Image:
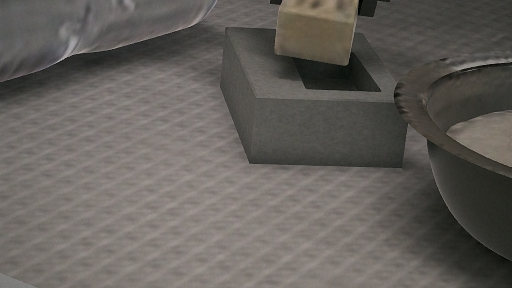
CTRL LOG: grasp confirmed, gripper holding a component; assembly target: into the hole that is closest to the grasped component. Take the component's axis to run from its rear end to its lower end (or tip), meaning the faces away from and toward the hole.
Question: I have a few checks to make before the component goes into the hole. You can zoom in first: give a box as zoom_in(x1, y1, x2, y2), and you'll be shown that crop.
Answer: zoom_in(220, 0, 420, 200)
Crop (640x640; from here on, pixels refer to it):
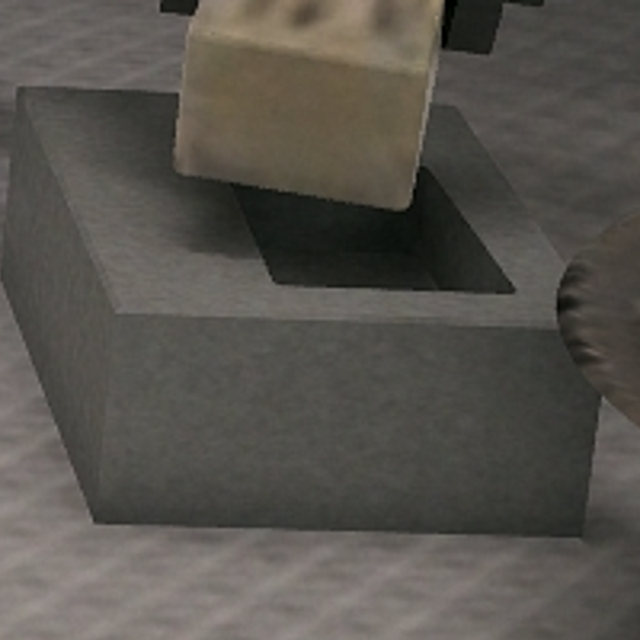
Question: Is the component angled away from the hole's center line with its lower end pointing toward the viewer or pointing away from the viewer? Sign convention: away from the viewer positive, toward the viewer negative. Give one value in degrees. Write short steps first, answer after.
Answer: If it were straight, the component would be seen about 73° from end-on
It's seen about 60° from end-on
Its rear end leans 73 - 60 = 13° toward the viewer, so its lower end points away from the viewer
So: 13
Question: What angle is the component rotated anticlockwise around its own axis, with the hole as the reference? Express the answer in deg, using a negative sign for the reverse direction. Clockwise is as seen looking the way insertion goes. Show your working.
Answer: Across its lower end, its midline runs from (201, 78) to (431, 116)
Matched to the hole, that would run from (201, 96) to (430, 98)
So it's rolled about 17° clockwise
So: -17
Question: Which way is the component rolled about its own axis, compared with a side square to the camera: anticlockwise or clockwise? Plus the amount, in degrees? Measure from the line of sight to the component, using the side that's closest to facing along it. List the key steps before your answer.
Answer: Across its lower end, its midline runs from (201, 78) to (431, 116)
Square to the camera, that would run from (200, 82) to (432, 112)
So it's rolled about 4° clockwise
So: 4 degrees clockwise
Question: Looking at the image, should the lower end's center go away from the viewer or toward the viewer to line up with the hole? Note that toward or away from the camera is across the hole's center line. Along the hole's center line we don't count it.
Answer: toward
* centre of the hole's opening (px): (358, 223)
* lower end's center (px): (316, 97)
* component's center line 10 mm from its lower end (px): (326, 18)
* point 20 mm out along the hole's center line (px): (378, 49)
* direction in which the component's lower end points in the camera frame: [-0.09, 0.82, 0.57]
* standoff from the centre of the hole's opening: 12.5 mm
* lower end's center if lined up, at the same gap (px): (370, 114)
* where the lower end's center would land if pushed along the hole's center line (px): (304, 205)
